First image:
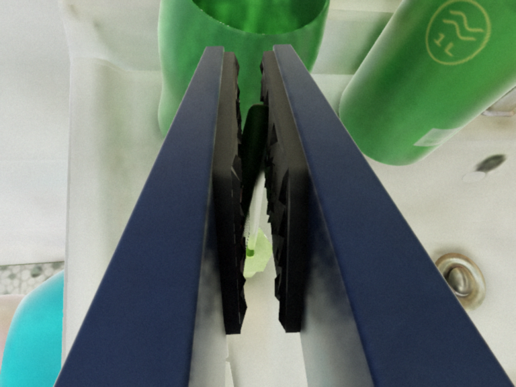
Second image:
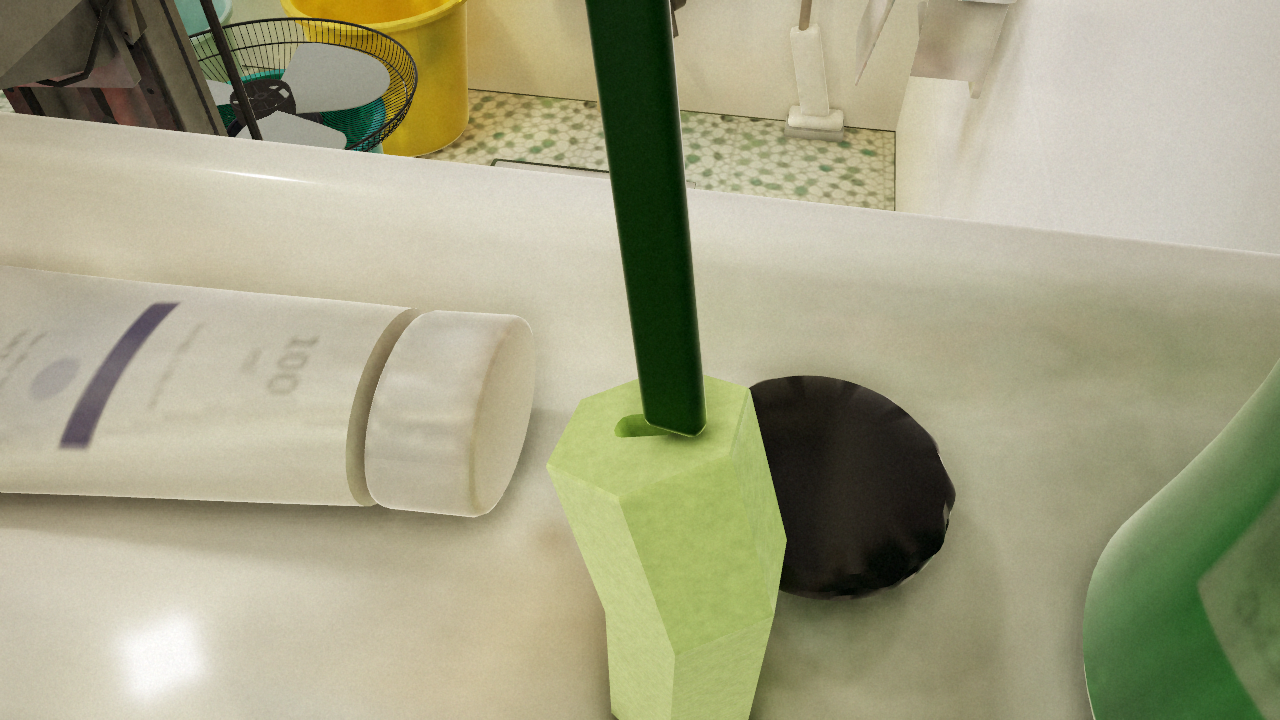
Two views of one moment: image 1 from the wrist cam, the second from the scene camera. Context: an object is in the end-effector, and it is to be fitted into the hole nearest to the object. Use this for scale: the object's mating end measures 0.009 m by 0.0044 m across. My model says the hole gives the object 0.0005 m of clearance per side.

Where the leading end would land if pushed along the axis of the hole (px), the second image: (677, 430)
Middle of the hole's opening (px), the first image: (249, 250)
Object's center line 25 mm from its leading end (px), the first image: (252, 238)
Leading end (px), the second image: (676, 426)
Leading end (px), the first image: (252, 243)
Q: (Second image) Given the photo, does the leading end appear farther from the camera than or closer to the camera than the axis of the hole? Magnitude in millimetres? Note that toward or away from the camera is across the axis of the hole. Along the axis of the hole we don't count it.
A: 3.8 mm closer
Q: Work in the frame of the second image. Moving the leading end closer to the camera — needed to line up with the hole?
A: No
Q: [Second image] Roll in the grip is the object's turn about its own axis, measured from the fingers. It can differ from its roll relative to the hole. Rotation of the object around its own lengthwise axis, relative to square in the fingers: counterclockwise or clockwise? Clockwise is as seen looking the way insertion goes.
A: Clockwise
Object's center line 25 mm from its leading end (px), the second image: (657, 266)
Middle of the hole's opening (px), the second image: (648, 424)
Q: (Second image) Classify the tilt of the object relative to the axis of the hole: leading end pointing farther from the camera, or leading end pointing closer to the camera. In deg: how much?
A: 5° farther
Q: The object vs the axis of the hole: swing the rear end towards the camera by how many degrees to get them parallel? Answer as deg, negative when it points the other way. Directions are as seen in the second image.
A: -5
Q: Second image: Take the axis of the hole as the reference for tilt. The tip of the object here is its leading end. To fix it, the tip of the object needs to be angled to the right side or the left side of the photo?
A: It needs to be angled to the right side.
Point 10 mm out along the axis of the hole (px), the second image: (629, 366)
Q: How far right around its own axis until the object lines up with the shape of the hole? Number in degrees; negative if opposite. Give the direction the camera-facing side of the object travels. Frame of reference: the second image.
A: 17
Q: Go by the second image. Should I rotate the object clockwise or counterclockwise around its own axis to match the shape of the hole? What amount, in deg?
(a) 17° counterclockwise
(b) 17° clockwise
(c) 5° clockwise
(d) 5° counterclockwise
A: a
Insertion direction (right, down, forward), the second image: [0.26, 0.83, 0.49]
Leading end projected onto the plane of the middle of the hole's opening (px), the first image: (252, 243)
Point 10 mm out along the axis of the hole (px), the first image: (249, 252)
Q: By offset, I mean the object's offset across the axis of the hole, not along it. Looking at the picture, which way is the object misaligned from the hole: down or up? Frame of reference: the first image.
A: Up
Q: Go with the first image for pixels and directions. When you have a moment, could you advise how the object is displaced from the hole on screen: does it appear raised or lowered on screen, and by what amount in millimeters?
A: Raised, 5.0 mm
